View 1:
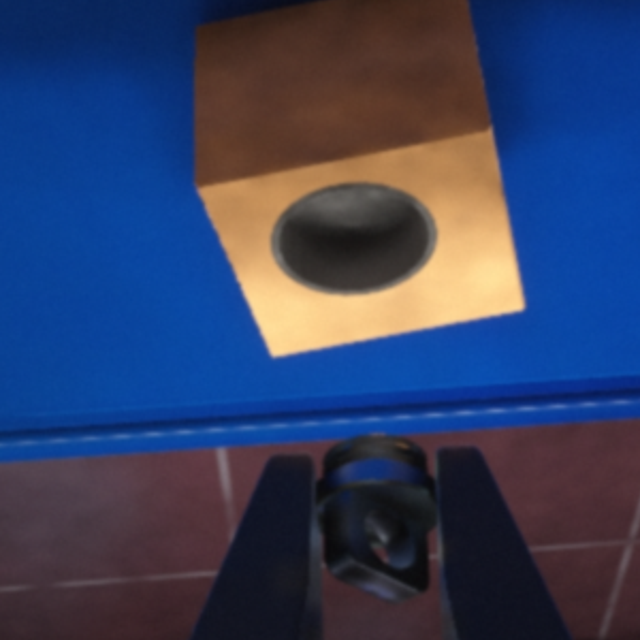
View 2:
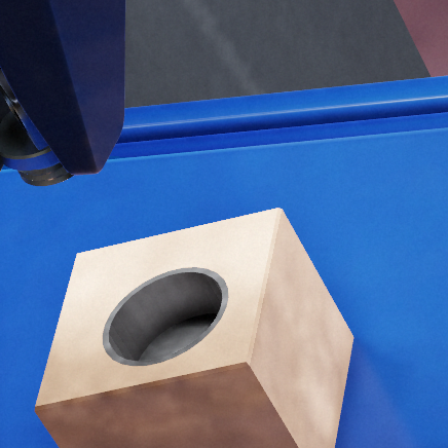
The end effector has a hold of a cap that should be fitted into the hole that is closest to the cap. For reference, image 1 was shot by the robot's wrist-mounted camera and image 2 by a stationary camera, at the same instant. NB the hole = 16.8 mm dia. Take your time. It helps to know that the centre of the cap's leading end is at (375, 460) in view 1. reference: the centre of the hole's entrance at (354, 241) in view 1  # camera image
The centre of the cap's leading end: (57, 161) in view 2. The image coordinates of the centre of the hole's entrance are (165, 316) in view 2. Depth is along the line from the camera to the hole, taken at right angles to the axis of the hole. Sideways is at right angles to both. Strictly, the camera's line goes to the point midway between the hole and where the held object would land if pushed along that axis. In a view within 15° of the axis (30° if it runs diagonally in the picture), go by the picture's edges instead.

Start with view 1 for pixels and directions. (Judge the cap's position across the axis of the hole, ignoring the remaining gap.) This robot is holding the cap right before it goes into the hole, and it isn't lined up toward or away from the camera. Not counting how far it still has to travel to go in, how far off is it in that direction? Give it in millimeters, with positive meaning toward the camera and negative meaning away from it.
+2 mm
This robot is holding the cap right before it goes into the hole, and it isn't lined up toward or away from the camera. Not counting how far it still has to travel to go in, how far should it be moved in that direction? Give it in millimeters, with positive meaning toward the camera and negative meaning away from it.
-2 mm
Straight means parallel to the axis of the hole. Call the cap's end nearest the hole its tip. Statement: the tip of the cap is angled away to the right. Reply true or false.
true
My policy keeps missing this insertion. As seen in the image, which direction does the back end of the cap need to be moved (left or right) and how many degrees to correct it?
Right, 3 degrees
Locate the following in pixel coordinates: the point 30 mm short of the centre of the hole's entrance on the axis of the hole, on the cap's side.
(374, 466)
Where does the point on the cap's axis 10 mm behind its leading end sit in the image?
(377, 551)
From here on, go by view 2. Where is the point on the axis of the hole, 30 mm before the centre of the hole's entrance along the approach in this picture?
(65, 154)
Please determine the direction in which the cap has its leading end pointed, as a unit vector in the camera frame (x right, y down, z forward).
[0.26, 0.68, 0.69]
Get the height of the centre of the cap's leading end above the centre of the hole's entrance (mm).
31 mm
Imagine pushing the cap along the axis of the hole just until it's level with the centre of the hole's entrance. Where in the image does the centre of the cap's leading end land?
(160, 326)
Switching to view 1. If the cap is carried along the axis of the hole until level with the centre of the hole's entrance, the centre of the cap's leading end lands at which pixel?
(354, 229)
